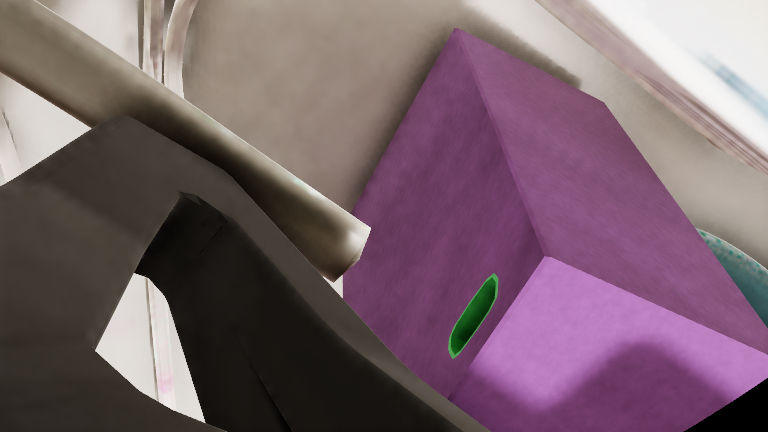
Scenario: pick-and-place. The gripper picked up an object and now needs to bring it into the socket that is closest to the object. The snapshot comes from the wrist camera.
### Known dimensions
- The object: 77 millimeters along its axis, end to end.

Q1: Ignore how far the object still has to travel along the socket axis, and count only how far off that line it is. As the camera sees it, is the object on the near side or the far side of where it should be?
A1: the near side

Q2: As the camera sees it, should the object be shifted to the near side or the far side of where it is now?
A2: the far side

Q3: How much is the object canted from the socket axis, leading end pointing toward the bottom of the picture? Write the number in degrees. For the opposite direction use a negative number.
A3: 9

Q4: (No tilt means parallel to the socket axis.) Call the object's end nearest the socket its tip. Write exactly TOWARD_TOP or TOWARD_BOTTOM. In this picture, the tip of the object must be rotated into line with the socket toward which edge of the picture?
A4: TOWARD_TOP

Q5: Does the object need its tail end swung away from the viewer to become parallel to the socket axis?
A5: no

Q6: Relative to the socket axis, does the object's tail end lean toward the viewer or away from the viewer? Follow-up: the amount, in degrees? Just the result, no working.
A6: away, 8°

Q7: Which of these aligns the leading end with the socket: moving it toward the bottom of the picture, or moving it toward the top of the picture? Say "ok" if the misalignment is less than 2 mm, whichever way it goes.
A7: ok

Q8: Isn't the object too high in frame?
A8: Yes
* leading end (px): [359, 259]
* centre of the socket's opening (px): [473, 316]
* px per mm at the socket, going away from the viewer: 3.3
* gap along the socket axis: 15 mm
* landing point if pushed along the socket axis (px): [478, 310]
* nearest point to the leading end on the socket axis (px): [354, 266]
